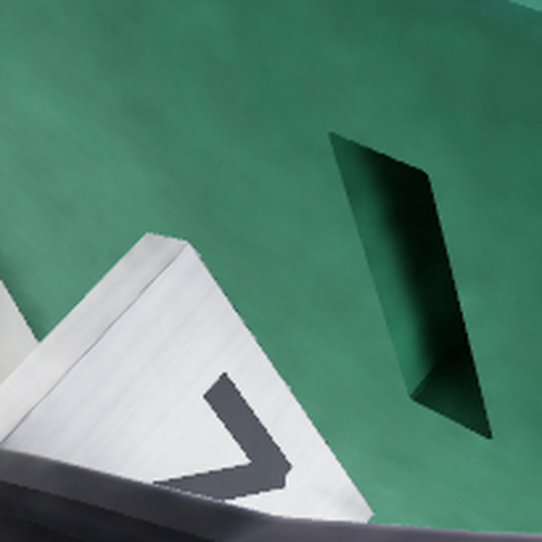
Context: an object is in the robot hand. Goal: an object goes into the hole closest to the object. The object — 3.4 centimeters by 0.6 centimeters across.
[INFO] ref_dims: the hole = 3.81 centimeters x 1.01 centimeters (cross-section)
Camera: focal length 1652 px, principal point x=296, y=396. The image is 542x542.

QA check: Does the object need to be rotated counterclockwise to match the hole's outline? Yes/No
No

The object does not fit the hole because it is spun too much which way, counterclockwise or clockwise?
counterclockwise

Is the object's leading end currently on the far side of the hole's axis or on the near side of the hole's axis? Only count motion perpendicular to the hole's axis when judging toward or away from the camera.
Far side

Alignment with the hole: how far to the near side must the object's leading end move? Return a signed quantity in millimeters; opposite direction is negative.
+2.0

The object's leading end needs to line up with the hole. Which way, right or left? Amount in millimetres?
Right, 5.4 mm

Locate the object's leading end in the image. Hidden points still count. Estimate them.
x=267, y=379

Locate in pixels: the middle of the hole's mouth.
x=417, y=299

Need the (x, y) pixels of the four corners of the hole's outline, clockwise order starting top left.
x=326, y=130, x=427, y=172, x=493, y=442, x=409, y=398

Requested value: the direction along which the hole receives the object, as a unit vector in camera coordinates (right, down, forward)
[0.61, -0.72, 0.34]

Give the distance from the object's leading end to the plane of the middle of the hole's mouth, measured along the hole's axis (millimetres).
14.0 mm

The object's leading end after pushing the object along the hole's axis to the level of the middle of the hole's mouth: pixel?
x=364, y=267
